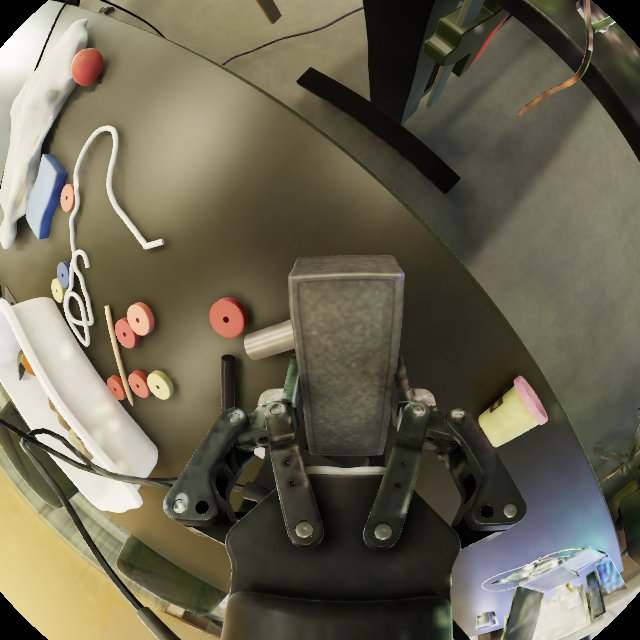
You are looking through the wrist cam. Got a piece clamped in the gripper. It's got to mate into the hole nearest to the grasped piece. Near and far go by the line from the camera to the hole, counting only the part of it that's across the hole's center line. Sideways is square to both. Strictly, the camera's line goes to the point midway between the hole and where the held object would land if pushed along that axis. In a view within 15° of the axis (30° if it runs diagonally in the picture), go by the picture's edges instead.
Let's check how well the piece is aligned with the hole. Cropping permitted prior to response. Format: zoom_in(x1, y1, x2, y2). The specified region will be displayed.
zoom_in(180, 200, 500, 520)
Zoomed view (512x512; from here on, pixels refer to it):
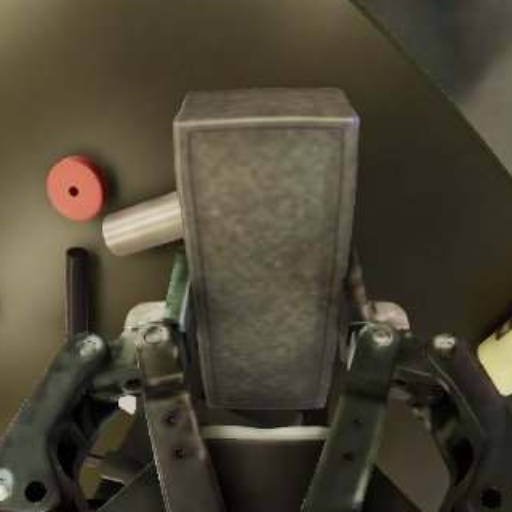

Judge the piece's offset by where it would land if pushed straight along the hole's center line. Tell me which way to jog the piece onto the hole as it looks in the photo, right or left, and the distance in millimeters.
Right, 2.8 millimeters

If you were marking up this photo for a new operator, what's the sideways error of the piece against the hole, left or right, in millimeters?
Left, 2.8 mm

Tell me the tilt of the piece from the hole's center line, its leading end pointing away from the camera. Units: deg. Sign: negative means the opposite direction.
16

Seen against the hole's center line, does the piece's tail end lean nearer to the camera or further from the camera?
Nearer

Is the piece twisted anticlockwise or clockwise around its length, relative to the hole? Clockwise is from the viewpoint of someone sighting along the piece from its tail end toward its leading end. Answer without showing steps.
Anticlockwise

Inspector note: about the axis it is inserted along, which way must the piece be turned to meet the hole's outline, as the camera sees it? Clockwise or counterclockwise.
clockwise

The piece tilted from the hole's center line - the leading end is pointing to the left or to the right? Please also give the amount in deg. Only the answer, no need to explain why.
Right, 20°

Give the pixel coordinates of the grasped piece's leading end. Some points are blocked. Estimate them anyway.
(265, 384)

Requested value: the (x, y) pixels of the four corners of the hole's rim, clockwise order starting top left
(209, 372), (303, 412), (296, 459), (191, 417)

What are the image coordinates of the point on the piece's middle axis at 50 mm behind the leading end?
(266, 302)

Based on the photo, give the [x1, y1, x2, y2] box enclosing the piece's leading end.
[207, 359, 324, 410]

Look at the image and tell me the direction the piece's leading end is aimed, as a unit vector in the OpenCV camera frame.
[0.05, 0.88, 0.47]

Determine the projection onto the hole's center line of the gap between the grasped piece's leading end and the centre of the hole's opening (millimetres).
22.9 mm

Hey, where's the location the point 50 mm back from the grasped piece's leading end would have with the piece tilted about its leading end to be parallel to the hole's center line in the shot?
(319, 303)

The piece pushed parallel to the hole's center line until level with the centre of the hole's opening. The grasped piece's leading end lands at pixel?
(245, 414)
